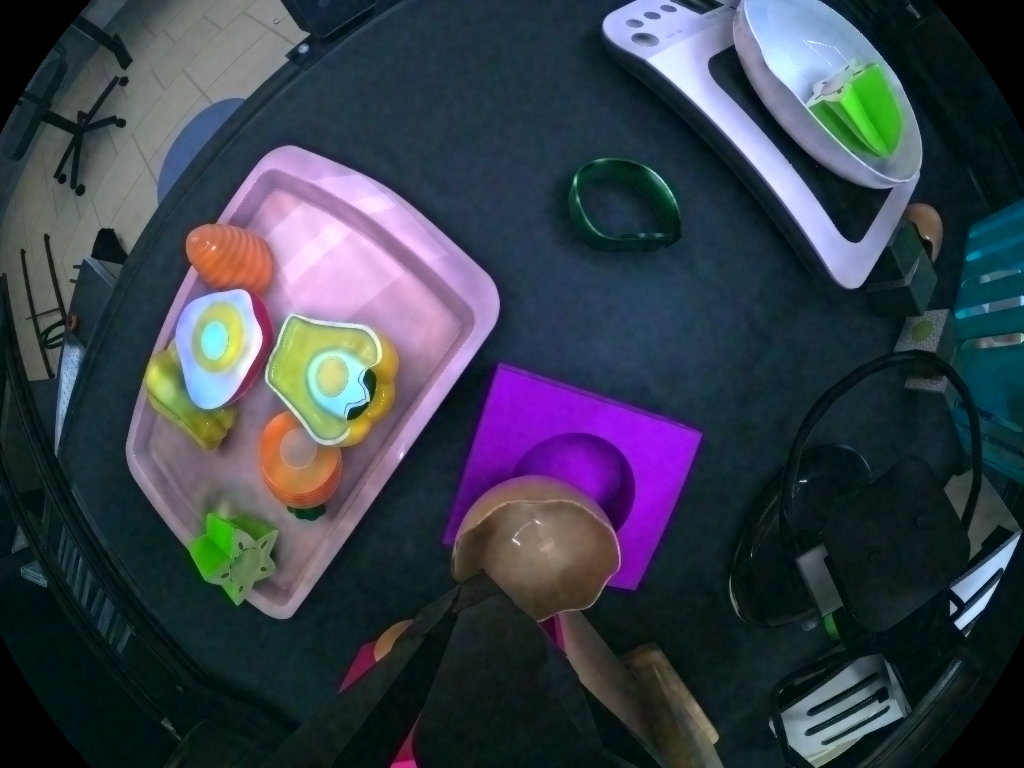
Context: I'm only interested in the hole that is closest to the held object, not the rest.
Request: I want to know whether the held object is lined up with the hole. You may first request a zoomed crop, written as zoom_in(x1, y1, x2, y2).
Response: zoom_in(290, 270, 680, 660)
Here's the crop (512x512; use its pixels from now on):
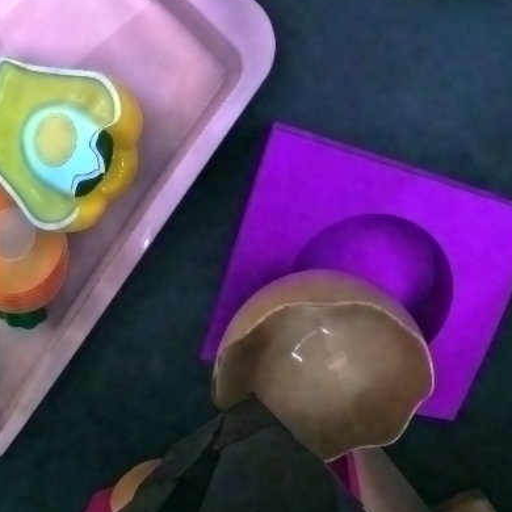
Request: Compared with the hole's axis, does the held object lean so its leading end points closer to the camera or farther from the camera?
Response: Closer
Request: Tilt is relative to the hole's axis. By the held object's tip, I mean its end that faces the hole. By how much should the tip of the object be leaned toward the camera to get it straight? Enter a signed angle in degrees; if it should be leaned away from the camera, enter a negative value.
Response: -12°
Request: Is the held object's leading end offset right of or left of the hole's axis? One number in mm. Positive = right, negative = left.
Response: -14.3
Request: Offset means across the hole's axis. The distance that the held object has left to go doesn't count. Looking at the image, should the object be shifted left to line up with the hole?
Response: No
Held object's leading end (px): [316, 312]
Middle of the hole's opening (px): [370, 297]
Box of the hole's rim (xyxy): [284, 213, 452, 372]
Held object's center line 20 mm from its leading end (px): [321, 363]
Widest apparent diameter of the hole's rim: 171 px
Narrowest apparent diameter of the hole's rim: 155 px
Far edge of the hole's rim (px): [388, 368]
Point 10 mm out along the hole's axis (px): [376, 311]
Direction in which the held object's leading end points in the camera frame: [-0.01, -0.29, 0.96]
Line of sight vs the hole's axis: 23 deg
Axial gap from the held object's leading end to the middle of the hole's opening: 5.4 mm
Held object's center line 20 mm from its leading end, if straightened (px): [320, 347]
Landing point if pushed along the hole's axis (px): [315, 304]
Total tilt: 12 deg
